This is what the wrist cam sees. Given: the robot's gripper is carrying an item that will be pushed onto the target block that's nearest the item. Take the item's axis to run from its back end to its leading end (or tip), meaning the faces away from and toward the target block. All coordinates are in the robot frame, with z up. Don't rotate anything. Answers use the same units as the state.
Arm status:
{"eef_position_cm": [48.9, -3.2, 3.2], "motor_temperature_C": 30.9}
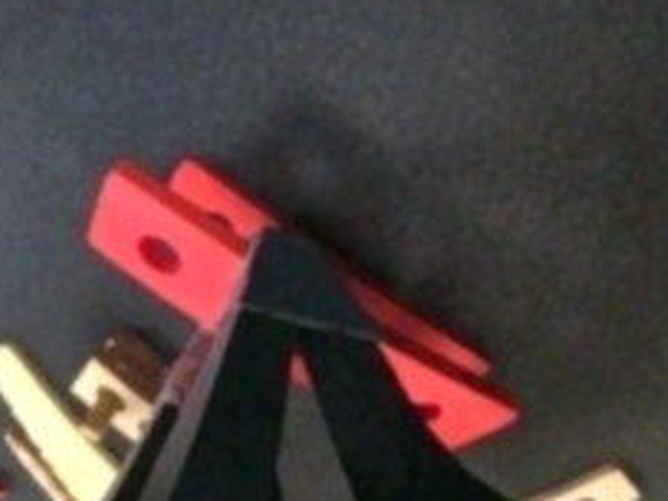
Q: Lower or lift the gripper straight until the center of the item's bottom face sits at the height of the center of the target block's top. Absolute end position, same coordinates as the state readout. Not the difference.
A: [48.9, -3.2, 0.5]
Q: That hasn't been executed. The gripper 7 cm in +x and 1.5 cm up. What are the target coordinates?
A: [55.9, -3.2, 4.7]
